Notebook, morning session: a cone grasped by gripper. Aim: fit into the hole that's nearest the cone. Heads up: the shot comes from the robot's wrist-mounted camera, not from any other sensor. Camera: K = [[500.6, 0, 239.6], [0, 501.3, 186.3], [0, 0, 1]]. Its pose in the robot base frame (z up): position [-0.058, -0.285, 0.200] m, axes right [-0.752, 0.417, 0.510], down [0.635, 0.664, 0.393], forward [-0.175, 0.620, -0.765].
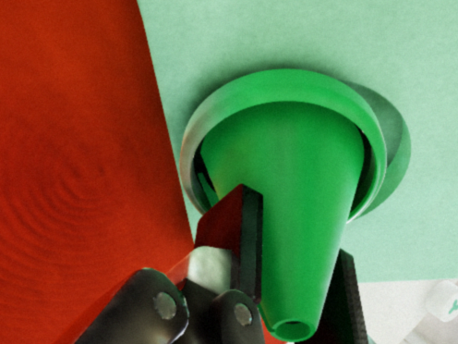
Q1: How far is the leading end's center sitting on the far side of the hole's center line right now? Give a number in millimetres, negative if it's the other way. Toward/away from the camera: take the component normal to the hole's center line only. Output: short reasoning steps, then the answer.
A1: Leading end at (281, 156), hole at (309, 164)
Gap along the axis ≈ 4.3 mm
Pushed straight in, it lands at (280, 149)
Its miss has a component of 18.8 px closer to the camera
Scale that way ≈ 2.1 px/mm
Offset = 18.8 / 2.1 = 9.0 mm
Final answer: -9.0
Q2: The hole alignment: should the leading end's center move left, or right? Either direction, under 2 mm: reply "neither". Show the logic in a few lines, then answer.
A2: Leading end at (281, 156), hole at (309, 164)
Gap along the axis ≈ 4.3 mm
Pushed straight in, it lands at (280, 149)
Its miss has a component of 27.6 px left
Scale that way ≈ 2.76 px/mm
Offset = 27.6 / 2.76 = 10.0 mm
Final answer: Right
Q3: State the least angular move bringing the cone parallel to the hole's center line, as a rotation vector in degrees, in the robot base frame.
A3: [-1, 0, 0]
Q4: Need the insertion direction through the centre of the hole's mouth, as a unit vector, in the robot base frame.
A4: [-0.57, 0.00, -0.82]
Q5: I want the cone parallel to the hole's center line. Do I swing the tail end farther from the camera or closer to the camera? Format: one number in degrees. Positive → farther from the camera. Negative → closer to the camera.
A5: 1
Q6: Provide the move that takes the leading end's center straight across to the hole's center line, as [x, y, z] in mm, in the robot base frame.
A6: [-6.0, 11.3, 4.1]
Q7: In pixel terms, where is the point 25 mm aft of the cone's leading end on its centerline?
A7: (284, 207)
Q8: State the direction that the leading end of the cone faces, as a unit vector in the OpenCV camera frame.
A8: [0.02, -0.68, 0.73]
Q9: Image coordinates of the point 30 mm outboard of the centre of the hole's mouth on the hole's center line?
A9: (318, 224)
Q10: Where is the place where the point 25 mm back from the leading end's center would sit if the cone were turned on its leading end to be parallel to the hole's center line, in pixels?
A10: (285, 207)
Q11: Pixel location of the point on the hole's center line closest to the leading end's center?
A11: (311, 172)
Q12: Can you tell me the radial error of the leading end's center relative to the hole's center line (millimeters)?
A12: 13.4
